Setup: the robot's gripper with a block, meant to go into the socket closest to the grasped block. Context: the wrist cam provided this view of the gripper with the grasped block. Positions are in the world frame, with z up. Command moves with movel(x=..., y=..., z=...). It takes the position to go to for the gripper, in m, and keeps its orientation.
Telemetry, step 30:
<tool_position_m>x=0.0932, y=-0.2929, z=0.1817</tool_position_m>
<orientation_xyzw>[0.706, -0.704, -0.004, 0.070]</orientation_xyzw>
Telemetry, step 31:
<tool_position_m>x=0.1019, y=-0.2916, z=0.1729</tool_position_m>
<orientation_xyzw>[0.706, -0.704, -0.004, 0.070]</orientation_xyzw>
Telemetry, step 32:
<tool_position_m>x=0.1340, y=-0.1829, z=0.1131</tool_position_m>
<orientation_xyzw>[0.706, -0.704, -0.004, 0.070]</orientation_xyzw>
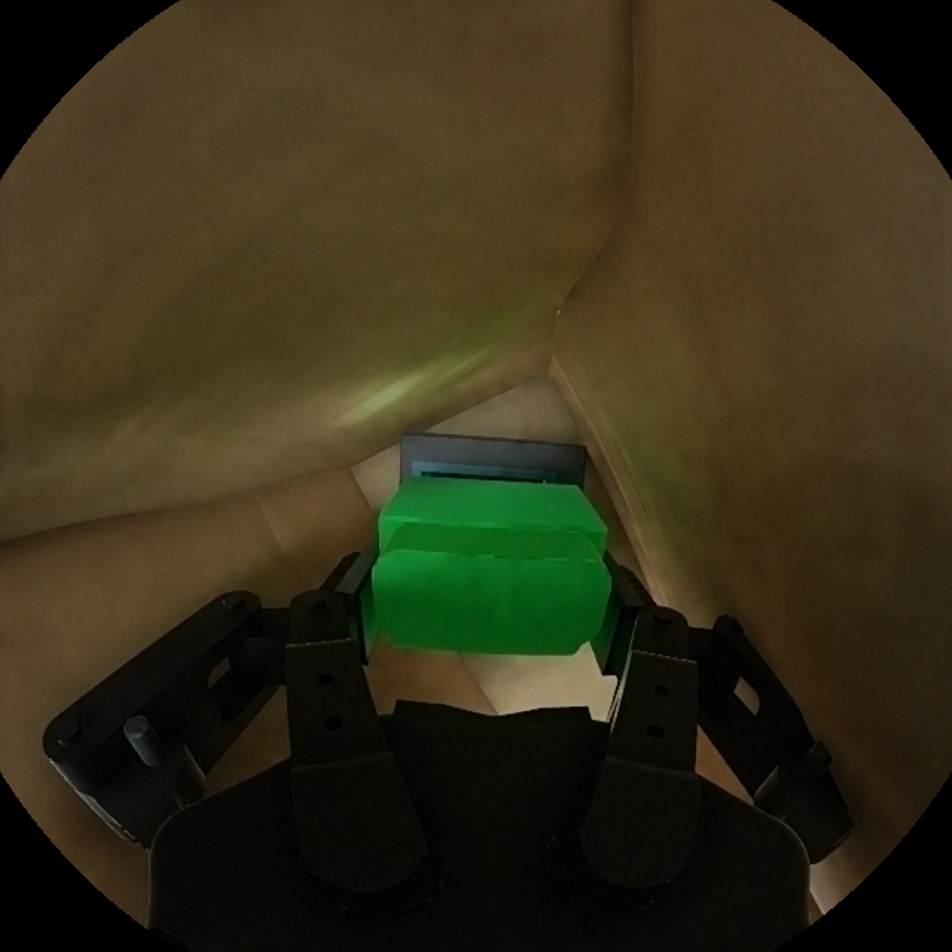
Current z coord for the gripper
0.1131 m

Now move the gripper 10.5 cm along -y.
movel(x=0.1340, y=-0.2879, z=0.1131)
